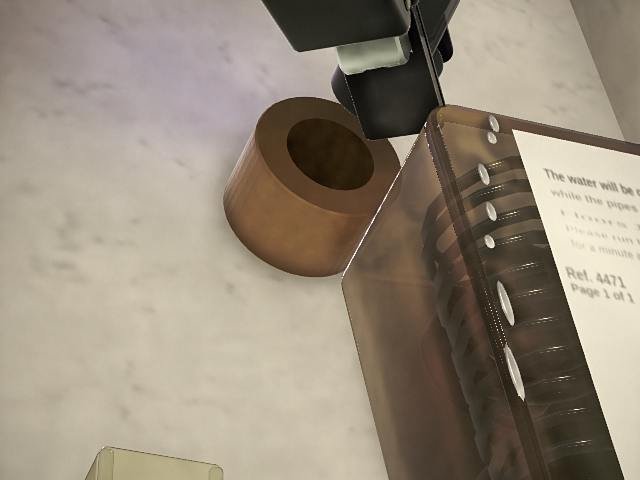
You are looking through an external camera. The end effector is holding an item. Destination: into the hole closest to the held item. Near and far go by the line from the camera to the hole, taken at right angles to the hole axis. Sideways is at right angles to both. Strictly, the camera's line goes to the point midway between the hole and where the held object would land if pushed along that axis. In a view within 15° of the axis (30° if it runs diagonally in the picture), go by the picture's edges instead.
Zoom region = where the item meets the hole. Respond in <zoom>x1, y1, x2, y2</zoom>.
<zoom>210, 0, 560, 350</zoom>
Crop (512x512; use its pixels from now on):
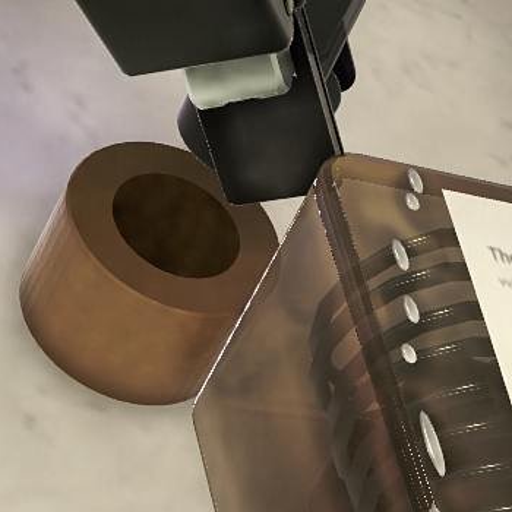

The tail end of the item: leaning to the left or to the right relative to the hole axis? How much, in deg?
3° left

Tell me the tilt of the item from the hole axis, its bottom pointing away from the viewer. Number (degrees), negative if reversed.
-5

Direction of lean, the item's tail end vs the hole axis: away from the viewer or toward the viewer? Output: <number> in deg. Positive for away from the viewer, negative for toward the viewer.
5

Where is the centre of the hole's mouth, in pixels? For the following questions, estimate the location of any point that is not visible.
[176, 225]

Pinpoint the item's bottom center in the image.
[240, 142]

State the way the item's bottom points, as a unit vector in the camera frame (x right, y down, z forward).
[-0.35, 0.69, 0.63]

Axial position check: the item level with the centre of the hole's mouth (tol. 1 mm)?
no

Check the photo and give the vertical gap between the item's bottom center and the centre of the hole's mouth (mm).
24

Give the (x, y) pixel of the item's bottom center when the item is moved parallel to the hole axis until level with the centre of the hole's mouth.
[191, 229]
